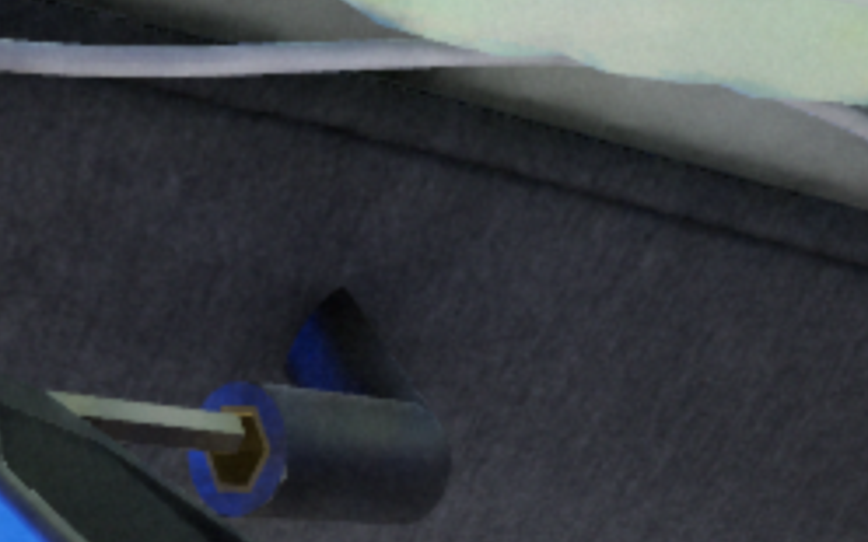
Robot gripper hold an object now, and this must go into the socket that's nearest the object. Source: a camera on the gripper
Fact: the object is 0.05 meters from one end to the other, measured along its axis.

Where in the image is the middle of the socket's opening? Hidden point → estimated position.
x=235, y=449

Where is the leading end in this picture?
x=229, y=434

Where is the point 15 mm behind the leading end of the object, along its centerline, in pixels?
x=140, y=423

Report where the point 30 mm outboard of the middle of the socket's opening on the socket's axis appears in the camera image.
x=53, y=432

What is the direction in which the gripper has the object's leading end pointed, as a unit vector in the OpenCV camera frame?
[0.76, 0.06, 0.65]

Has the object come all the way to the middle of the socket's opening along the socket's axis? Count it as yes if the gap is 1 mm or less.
No

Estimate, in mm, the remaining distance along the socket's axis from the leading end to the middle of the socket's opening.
3.0 mm

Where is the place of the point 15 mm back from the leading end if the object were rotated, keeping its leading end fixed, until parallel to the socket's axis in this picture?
x=141, y=425

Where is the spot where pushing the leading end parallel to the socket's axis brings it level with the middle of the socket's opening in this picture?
x=246, y=435

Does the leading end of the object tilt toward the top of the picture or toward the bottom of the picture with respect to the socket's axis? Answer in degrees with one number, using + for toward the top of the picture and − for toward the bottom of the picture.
-0.7

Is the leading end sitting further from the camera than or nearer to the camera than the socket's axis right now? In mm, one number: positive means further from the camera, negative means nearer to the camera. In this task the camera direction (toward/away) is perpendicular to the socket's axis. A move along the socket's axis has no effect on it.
-1.6

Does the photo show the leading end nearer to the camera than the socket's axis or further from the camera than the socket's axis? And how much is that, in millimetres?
1.6 mm nearer
